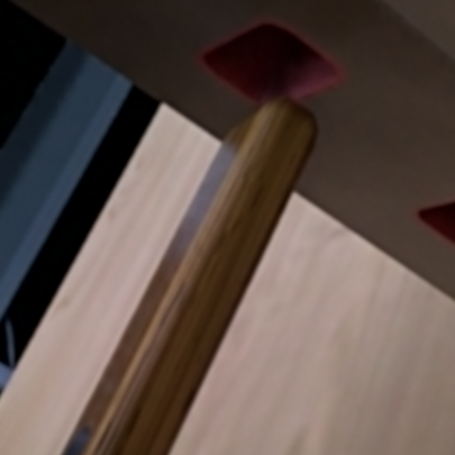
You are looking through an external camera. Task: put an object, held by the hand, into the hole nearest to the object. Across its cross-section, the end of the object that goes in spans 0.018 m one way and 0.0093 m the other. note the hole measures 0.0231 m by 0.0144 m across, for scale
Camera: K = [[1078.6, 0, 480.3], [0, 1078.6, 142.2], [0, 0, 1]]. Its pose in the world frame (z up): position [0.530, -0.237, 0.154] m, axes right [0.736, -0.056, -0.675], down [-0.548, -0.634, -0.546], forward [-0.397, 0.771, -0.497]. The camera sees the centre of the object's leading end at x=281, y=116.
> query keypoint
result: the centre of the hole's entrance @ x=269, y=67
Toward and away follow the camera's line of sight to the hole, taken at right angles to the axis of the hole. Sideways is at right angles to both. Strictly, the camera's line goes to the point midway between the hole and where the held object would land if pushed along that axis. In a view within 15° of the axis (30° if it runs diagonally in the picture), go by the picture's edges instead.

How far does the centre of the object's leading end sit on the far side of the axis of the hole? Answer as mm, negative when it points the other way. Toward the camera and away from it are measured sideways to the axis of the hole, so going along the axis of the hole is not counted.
+1.1
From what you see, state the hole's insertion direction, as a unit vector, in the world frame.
[0.47, 0.88, 0.00]
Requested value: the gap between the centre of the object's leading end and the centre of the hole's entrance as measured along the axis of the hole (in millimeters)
6.1
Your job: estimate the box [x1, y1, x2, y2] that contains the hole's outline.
[194, 17, 349, 110]
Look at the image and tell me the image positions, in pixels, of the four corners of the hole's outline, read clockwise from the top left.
x=194, y=58, x=273, y=17, x=349, y=76, x=266, y=110
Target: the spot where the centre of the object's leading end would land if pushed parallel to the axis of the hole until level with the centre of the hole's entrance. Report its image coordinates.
x=296, y=84
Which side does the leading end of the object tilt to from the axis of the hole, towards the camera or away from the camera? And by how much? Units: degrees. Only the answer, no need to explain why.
4° away
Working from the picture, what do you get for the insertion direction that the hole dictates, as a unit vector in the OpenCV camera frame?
[0.30, -0.82, 0.49]
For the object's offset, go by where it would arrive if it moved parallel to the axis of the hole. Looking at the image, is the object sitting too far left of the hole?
No
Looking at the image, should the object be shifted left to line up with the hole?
Yes
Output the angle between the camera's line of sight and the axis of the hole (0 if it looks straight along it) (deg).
61
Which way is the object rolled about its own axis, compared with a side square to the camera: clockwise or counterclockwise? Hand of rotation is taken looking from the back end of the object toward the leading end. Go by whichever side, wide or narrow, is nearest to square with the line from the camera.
clockwise
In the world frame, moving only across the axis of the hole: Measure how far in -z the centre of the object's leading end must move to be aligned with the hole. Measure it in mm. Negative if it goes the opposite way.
-4.8
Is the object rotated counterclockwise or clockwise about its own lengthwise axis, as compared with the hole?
counterclockwise
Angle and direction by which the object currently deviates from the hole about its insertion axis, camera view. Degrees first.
7° counterclockwise
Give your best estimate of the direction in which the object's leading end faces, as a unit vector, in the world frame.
[0.41, 0.91, -0.04]
